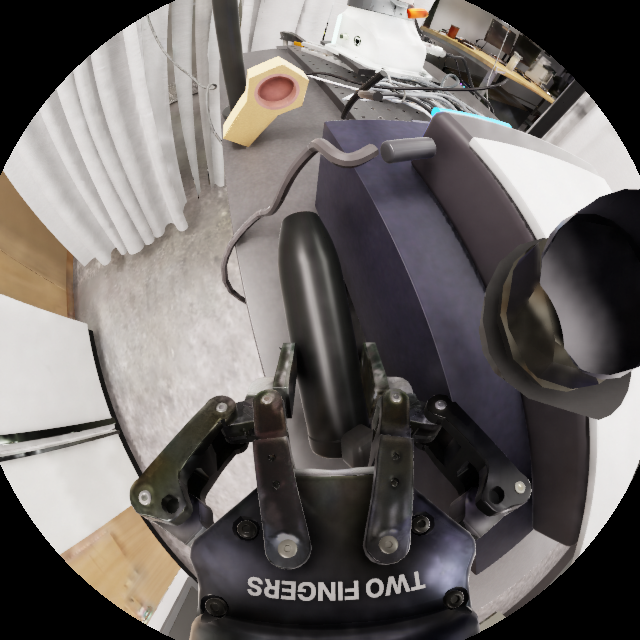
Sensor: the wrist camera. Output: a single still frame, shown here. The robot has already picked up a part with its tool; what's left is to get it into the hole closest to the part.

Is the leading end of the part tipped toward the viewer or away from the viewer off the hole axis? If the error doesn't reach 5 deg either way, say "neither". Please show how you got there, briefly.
If it were straight, the part would be seen about 56° from end-on
It's seen about 63° from end-on
Its tail end leans 63 - 56 = 7° away from the viewer, so its leading end points toward the viewer
So: toward
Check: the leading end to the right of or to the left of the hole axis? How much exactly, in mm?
10.9 mm left
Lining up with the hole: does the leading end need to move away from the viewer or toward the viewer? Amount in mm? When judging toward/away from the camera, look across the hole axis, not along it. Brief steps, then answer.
Leading end at [300, 219], hole at [277, 92]
Gap along the axis ≈ 152.4 mm
Pushed straight in, it lands at [270, 109]
Its miss has a component of 14.5 px away from the viewer
Scale that way ≈ 0.78 px/mm
Offset = 14.5 / 0.78 = 18.6 mm
So: 18.6 mm toward
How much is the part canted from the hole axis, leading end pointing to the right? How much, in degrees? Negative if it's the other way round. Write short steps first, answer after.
Leading end at [300, 219]
50 mm back along its center line: [313, 291]
If it were straight, that would be at [318, 288]
The difference has a component of 6.0 px to the left
At about 1.67 px/mm, that's 6.0 / 1.67 = 3.6 mm
Its tail end leans asin(3.6 / 50) = 4° that way, so its leading end points to the right
So: +4
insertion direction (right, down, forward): [-0.24, -0.96, 0.17]
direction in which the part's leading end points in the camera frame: [-0.18, -0.98, 0.05]
